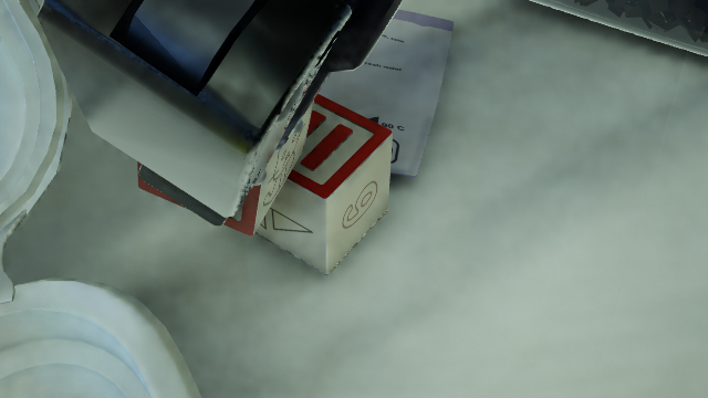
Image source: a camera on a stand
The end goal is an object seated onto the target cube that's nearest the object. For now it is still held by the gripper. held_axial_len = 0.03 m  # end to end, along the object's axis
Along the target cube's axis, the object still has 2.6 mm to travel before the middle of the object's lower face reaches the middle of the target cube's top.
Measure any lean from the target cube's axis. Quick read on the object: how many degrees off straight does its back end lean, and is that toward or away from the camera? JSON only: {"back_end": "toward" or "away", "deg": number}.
{"back_end": "toward", "deg": 4.7}
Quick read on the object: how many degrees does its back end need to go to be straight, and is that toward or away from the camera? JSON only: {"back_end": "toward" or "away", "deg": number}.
{"back_end": "away", "deg": 4.7}
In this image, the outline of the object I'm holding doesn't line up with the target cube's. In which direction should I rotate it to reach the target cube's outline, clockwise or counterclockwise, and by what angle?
Clockwise, 14.6°.
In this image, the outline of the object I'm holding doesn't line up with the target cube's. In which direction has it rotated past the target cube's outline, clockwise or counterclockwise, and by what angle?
Counterclockwise, 14.6°.
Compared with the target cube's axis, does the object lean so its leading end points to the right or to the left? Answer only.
left
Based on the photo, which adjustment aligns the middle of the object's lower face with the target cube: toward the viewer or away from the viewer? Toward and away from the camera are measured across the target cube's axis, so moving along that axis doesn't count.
away
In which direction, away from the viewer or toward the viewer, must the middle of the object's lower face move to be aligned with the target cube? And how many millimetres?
away, 10.7 mm
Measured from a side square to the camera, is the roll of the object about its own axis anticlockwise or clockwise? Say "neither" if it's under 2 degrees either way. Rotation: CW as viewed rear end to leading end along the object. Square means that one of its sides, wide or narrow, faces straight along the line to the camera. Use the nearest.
clockwise
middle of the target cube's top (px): [313, 138]
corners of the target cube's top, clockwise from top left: [230, 146], [302, 84], [394, 130], [326, 199]
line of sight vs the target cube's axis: 45.1 degrees
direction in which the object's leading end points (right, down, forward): [-0.18, 0.60, 0.78]
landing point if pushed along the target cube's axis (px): [224, 175]
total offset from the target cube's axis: 25.0 mm
